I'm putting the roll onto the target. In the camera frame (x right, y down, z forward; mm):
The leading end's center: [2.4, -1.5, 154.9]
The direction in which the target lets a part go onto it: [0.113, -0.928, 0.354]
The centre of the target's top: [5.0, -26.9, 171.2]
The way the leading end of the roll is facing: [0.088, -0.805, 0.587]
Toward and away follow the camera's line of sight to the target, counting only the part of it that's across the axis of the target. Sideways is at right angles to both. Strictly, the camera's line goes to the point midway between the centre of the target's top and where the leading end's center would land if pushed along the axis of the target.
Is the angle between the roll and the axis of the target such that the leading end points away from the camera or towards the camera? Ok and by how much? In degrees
Away, 15°
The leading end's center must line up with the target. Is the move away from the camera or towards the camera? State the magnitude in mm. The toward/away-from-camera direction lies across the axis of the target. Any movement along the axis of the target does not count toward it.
Away, 6.2 mm
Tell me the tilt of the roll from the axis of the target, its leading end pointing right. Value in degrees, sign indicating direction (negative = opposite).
-1
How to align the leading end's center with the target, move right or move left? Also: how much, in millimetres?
Left, 0.5 mm
